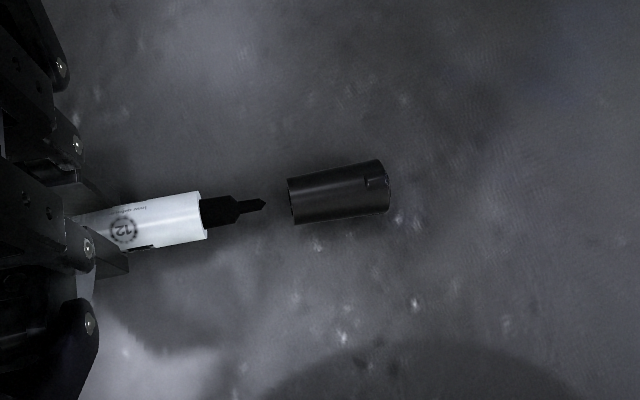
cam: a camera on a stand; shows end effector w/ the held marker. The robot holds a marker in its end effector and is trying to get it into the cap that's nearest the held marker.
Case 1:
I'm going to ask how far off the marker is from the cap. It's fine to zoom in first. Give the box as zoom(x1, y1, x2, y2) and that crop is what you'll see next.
zoom(160, 100, 330, 270)
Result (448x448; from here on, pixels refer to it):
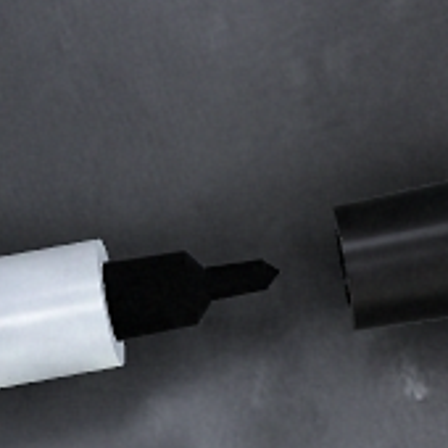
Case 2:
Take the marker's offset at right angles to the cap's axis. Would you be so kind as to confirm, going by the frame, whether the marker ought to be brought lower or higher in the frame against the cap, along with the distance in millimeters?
Lower, 1 mm
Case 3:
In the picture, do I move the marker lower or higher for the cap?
Move it lower in the picture.
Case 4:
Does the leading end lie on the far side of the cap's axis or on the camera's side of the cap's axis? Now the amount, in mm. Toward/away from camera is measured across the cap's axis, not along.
Can't tell exactly from this view: probably between 13 mm to the camera's side and 16 mm to the far side. I'd look again from closer, or from another side.
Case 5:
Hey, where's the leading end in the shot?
(280, 271)
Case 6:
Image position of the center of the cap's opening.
(343, 268)
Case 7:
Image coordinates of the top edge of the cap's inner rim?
(335, 227)
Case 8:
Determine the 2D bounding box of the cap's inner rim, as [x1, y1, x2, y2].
[335, 227, 351, 310]
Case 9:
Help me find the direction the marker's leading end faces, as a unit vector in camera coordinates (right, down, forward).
[0.98, -0.18, 0.11]
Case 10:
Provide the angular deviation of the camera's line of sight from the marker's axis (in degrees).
89
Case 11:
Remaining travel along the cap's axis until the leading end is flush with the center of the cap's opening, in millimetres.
8 mm
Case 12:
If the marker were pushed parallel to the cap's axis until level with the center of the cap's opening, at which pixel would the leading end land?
(342, 260)
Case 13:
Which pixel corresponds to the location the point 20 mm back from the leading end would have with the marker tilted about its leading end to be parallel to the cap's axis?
(119, 300)
